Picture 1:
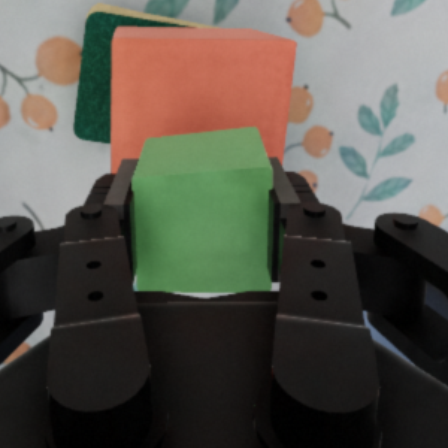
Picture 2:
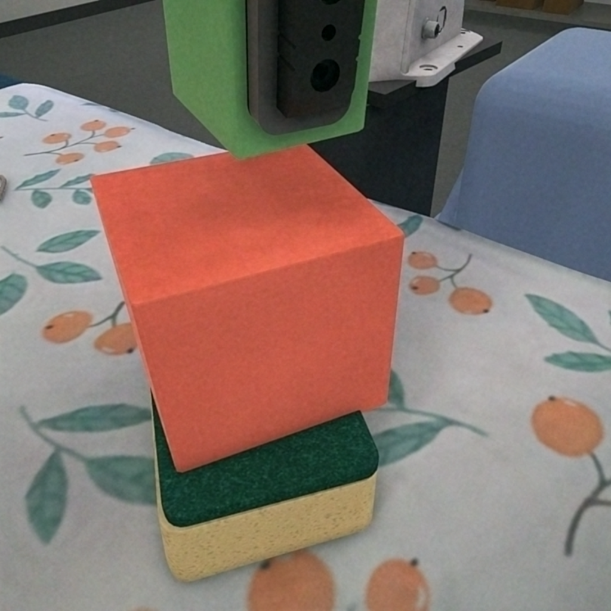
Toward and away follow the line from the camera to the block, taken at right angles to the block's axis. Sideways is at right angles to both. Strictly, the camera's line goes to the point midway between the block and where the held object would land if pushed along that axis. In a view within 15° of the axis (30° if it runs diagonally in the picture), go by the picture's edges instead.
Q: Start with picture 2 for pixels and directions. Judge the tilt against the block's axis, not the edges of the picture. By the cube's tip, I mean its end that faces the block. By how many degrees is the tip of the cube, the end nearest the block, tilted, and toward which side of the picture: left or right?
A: 2° to the left

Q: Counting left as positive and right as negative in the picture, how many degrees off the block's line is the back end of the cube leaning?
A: -2°

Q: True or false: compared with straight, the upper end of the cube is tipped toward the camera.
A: True

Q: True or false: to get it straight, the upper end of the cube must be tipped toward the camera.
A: False

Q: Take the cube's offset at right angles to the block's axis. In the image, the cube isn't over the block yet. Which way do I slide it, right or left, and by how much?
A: Left, 10.9 mm

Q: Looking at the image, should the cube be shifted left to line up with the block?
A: Yes

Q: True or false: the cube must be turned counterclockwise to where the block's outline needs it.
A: False
